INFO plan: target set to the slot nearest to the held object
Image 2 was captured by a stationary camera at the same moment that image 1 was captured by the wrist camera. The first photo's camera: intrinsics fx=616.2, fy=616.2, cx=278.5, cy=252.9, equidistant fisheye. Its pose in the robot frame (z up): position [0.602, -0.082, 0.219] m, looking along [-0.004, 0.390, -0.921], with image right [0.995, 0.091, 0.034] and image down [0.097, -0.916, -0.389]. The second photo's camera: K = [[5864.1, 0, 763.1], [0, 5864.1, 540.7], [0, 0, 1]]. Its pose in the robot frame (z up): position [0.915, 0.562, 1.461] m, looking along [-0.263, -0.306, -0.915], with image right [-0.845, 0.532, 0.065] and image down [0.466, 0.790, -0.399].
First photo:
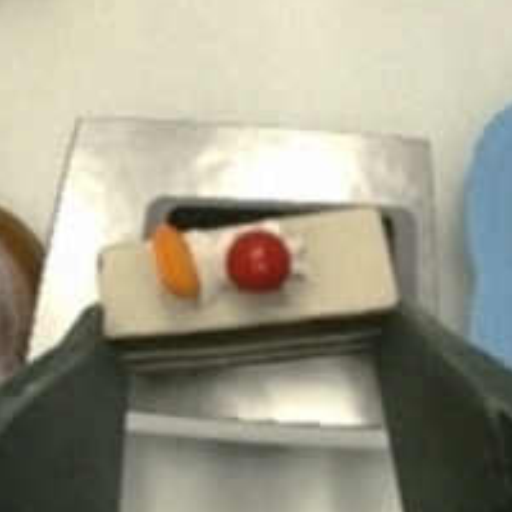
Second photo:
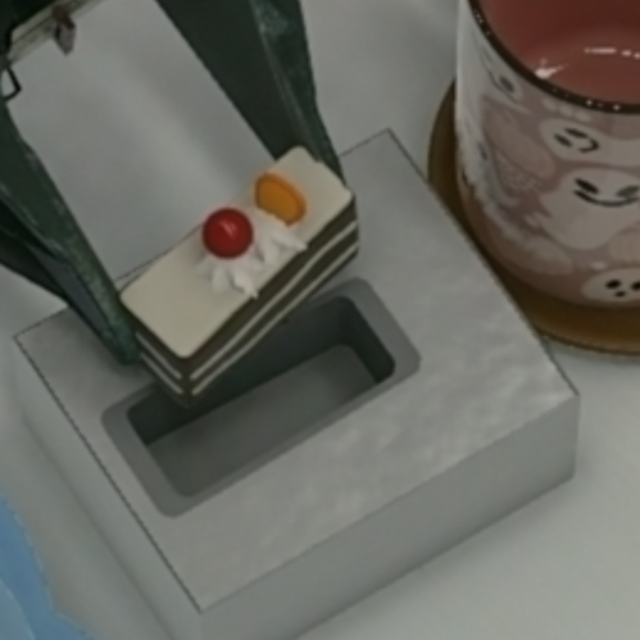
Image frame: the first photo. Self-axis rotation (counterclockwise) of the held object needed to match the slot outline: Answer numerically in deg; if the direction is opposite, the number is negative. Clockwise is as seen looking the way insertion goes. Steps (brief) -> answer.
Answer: Across its lower end, its midline runs from (126, 335) to (361, 307)
Matched to the slot, that would run from (127, 311) to (363, 330)
So it's rolled about 12° counterclockwise
So: -12
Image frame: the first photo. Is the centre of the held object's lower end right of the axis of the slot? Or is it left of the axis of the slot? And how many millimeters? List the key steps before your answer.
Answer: Lower end at (245, 321), slot at (279, 254)
Gap along the axis ≈ 6.1 mm
Pushed straight in, it lands at (245, 328)
Its miss has a component of 31.9 px left
Scale that way ≈ 3.52 px/mm
Offset = 31.9 / 3.52 = 9.1 mm
So: Left, 9.1 mm
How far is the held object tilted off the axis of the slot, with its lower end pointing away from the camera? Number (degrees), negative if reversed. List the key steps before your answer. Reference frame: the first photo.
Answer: If it were straight, the held object would be seen about 17° from end-on
It's seen about 18° from end-on
Its top leans 18 - 17 = 1° away from the camera, so its lower end points towards the camera
So: -1
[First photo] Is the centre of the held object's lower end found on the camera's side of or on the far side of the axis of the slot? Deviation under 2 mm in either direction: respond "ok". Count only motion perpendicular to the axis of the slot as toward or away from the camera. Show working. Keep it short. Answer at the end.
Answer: The first photo: lower end at (245, 321), slot at (279, 254)
The second photo: lower end at (242, 301), slot at (262, 392)
Let g be the gap along the axis, d the offset away from the first photo's camera, and s the offset to the right in the first photo
s ≈ -9.1 mm
In the first photo it looks -18.8 mm out along the axis: 0.39 g + 0.92 d + 0.06 s = -18.8
In the second photo it looks 24.2 mm out along the axis: 0.42 g - 0.76 d - 0.49 s = 24.2
Solving: g = 6.3 mm, d = -22.5 mm
So: Camera's side
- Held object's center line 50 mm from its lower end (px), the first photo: (245, 243)
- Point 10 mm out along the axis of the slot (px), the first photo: (280, 240)
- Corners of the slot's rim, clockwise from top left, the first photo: (169, 199), (395, 215), (396, 311), (155, 295)
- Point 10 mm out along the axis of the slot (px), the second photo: (262, 376)
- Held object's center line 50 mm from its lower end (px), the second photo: (238, 222)
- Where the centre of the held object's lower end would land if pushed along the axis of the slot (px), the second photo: (242, 312)
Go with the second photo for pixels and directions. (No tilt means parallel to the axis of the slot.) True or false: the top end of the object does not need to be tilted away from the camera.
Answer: False
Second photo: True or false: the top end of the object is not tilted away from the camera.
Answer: True
